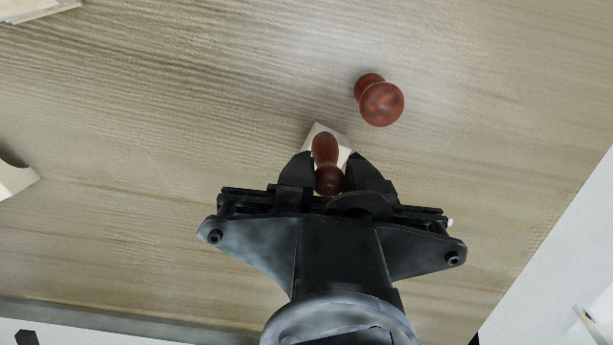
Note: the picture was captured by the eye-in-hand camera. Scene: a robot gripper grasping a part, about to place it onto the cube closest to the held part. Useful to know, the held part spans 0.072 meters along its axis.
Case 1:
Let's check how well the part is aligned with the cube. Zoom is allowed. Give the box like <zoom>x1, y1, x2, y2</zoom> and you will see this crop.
<zoom>280, 80, 410, 210</zoom>
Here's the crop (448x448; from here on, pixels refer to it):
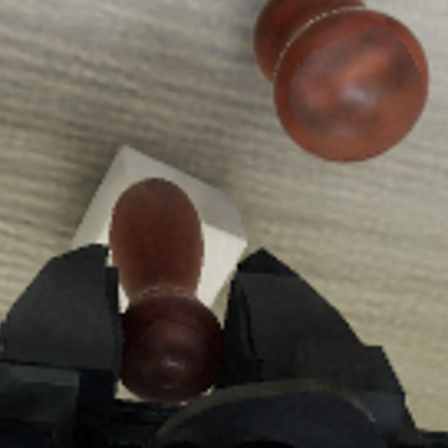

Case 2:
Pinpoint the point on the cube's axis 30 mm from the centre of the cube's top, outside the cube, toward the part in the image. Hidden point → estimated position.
(165, 334)

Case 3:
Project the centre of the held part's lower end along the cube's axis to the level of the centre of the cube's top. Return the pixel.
(152, 212)

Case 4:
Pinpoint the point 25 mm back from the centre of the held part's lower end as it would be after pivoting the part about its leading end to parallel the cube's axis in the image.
(158, 263)

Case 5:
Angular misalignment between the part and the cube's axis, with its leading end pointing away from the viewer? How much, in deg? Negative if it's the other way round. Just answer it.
3

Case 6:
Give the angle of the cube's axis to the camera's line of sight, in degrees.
25 degrees

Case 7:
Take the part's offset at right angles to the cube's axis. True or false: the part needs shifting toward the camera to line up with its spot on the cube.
False

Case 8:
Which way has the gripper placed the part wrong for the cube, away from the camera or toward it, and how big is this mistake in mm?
Toward the camera, 14 mm.

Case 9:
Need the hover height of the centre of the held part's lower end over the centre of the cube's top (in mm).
2 mm

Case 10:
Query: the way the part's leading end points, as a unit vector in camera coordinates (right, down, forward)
[0.02, -0.42, 0.91]

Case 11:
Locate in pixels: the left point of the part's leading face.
(113, 219)

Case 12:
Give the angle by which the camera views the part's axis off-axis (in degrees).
19 degrees

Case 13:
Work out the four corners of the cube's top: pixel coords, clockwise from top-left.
(126, 186), (249, 243), (187, 347), (69, 295)
